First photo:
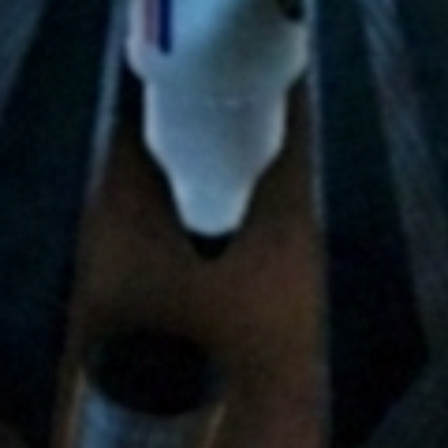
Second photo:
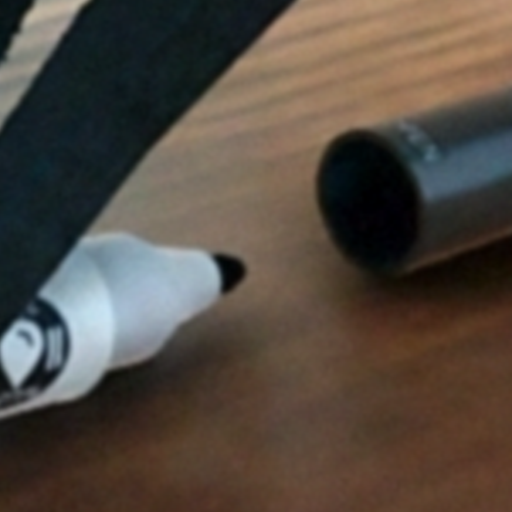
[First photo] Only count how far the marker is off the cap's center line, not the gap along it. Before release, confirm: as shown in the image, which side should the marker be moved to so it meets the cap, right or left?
Left
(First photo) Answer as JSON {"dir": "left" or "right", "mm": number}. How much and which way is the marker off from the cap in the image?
{"dir": "right", "mm": 2}
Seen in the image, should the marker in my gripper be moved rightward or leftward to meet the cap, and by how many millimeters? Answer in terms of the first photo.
Leftward, 2 mm
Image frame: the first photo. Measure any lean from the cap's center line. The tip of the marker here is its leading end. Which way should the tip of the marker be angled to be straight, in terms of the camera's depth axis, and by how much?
Toward the camera, 7°
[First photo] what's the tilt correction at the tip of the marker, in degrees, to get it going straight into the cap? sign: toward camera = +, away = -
+7°
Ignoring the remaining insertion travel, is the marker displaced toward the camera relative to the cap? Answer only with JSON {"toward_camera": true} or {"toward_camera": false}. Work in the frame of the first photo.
{"toward_camera": false}
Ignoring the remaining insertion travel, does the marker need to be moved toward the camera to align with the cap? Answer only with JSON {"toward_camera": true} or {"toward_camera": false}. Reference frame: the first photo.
{"toward_camera": true}
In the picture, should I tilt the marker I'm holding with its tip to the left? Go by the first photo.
Yes
